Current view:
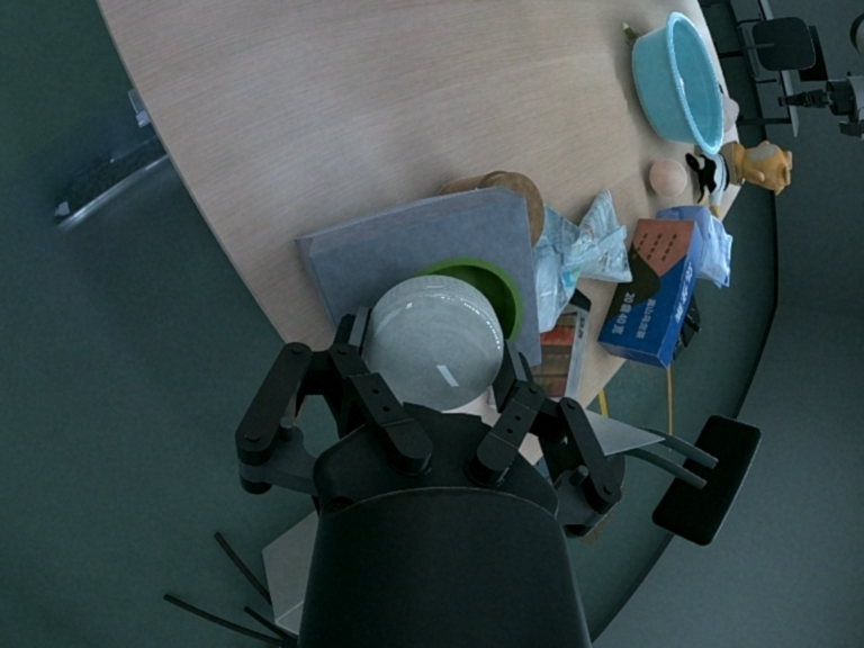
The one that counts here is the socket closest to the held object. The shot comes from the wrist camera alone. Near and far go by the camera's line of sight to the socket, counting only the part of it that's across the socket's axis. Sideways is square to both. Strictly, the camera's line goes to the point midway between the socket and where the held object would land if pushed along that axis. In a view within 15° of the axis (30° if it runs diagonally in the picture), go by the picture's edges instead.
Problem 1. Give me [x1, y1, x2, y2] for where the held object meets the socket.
[270, 140, 640, 510]
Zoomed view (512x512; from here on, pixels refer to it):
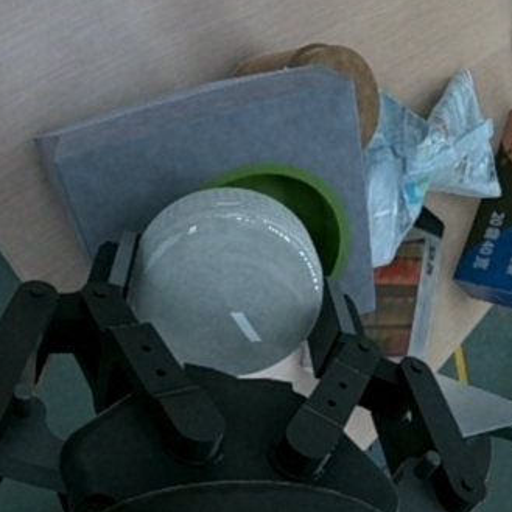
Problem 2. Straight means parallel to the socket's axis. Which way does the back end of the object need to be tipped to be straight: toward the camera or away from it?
The back end needs to be tipped away from the camera.
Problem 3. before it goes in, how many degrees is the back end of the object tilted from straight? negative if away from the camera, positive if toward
+6°
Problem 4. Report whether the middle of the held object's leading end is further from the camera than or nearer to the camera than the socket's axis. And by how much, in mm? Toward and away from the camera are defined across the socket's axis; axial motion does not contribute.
Nearer, 12.2 mm
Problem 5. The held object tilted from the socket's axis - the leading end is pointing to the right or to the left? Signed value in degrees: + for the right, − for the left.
+8
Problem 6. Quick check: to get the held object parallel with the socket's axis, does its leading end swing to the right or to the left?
Left
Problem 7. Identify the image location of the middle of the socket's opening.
(259, 255)
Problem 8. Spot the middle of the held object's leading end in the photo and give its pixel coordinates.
(225, 273)
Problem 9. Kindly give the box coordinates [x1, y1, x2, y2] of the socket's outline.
[172, 173, 339, 326]
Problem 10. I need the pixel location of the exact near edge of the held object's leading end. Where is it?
(188, 194)
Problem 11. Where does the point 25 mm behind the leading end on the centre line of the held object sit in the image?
(228, 307)
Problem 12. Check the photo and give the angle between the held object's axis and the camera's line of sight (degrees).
29 degrees
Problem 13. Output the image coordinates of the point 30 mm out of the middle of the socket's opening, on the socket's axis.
(279, 293)
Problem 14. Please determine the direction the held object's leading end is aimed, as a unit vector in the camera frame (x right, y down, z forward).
[-0.03, -0.45, 0.89]
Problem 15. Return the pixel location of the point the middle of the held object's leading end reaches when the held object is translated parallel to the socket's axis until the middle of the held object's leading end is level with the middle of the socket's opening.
(215, 248)
